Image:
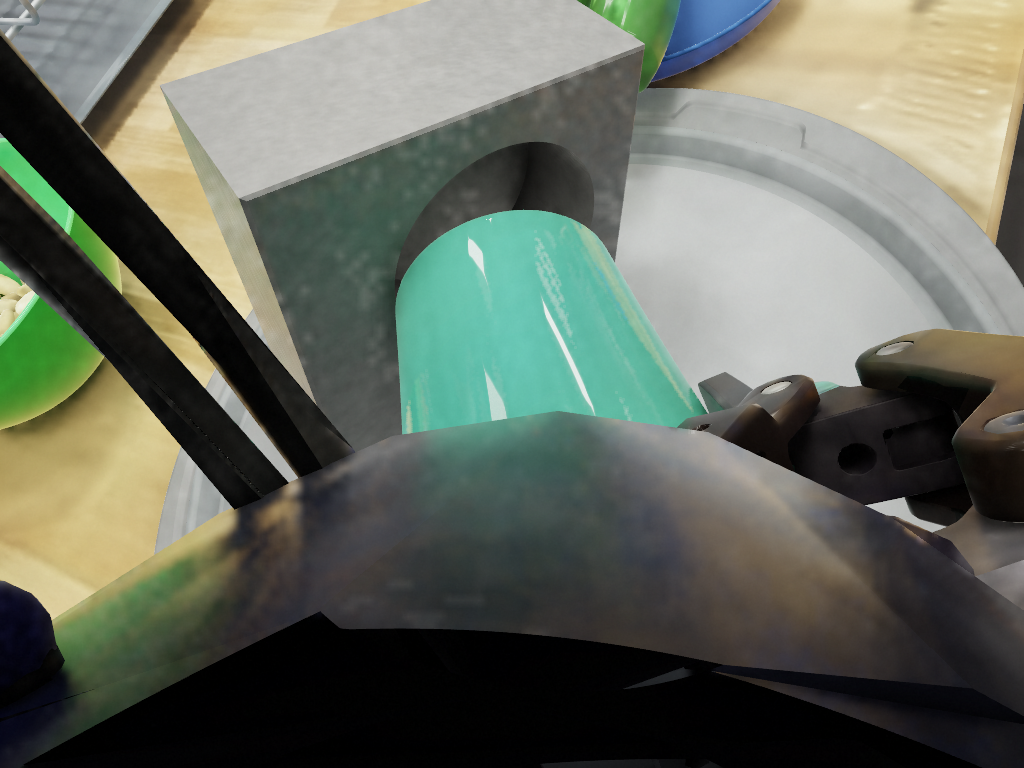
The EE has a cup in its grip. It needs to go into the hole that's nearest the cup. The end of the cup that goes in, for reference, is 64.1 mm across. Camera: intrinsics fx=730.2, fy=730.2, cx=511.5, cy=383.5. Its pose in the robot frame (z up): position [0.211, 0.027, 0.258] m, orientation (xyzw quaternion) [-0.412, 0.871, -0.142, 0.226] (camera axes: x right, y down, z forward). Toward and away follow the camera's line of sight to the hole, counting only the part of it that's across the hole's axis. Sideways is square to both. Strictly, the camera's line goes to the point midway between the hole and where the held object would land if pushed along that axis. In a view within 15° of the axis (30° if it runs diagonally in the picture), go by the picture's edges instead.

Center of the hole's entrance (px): x=500, y=252
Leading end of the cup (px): x=503, y=285
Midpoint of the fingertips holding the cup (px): x=563, y=470
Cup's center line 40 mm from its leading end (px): x=539, y=407
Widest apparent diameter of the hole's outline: 240 px
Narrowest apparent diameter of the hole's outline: 152 px
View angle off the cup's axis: 48.6°
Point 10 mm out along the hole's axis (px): x=520, y=273
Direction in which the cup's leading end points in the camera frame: [-0.22, -0.80, 0.56]
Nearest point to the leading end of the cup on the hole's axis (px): x=522, y=274
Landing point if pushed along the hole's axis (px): x=481, y=263

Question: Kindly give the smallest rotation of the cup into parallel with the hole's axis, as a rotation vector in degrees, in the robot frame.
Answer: [0, -4, 21]

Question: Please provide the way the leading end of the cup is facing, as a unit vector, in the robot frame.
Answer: [0.93, -0.36, -0.07]

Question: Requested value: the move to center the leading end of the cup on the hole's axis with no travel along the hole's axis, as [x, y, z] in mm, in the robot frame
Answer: [0.0, -6.1, -1.2]

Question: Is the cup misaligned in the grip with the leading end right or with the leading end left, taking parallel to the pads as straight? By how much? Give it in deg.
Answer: Right, 1.3°

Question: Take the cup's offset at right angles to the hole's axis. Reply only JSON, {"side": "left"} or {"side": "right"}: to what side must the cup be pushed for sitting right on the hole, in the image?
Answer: {"side": "right"}

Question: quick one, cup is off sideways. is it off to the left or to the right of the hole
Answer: to the left

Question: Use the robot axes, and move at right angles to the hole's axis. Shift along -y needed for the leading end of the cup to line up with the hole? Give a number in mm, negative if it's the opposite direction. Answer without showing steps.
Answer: +6.1

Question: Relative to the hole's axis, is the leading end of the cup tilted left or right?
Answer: Right
